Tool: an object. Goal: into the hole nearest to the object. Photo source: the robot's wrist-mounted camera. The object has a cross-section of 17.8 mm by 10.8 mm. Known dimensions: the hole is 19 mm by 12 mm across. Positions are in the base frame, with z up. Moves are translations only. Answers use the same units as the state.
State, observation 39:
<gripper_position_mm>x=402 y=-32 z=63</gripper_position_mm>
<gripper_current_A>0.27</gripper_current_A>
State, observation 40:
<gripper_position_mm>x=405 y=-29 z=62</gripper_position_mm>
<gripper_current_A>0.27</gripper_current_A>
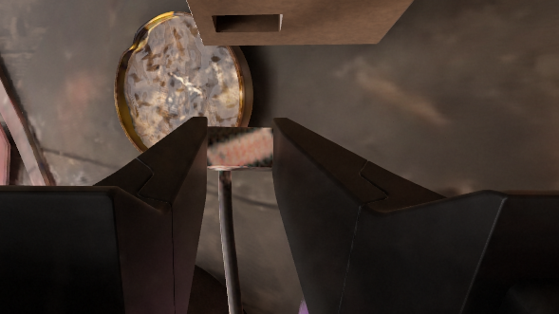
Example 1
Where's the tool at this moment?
x=405 y=-29 z=62
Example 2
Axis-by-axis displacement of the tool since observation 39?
x=3 y=3 z=-1
